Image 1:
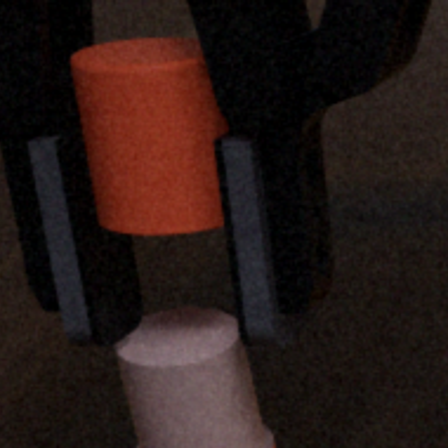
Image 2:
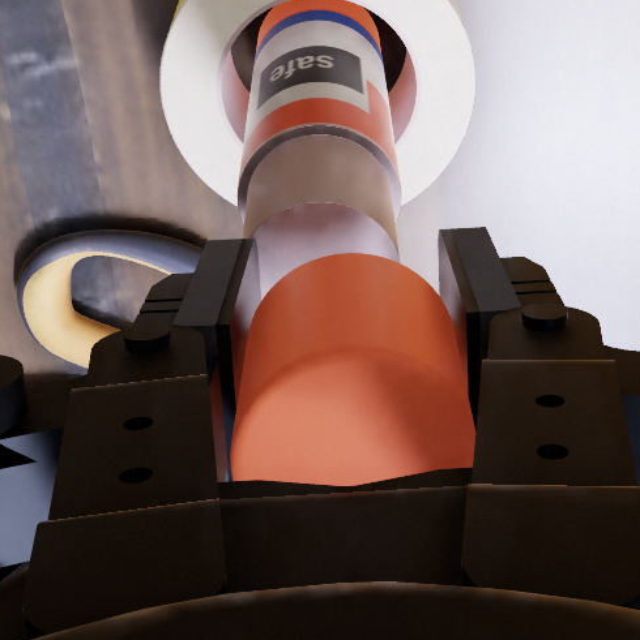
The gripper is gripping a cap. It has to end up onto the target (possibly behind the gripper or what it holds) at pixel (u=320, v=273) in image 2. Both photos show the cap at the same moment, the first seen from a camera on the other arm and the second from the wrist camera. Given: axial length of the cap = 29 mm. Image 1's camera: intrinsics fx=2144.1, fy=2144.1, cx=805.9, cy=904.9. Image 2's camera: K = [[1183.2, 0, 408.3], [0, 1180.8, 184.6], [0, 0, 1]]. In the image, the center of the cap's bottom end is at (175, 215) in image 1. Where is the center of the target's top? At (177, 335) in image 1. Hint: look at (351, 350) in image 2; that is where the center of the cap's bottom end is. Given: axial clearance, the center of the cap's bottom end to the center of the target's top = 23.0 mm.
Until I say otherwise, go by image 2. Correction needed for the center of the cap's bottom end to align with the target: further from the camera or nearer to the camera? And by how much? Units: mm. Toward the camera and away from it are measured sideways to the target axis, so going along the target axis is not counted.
2.1 mm further
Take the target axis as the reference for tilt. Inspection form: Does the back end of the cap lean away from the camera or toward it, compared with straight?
The back end leans 10° toward the camera.
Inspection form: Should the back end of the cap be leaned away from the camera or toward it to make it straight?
The back end should be leaned 10° away from the camera.
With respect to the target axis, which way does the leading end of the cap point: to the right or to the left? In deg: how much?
1 degree right
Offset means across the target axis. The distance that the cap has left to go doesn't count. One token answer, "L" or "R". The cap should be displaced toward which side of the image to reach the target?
L
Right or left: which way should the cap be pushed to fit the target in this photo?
It should be pushed to the left.
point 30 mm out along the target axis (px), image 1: (141, 182)
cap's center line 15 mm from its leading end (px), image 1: (160, 130)
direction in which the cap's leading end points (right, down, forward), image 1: [0.02, 0.85, 0.53]
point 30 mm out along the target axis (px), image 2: (320, 397)
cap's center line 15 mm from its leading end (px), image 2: (353, 404)
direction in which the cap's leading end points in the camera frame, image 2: [-0.06, -0.29, 0.95]
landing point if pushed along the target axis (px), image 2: (347, 260)
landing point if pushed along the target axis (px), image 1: (201, 331)
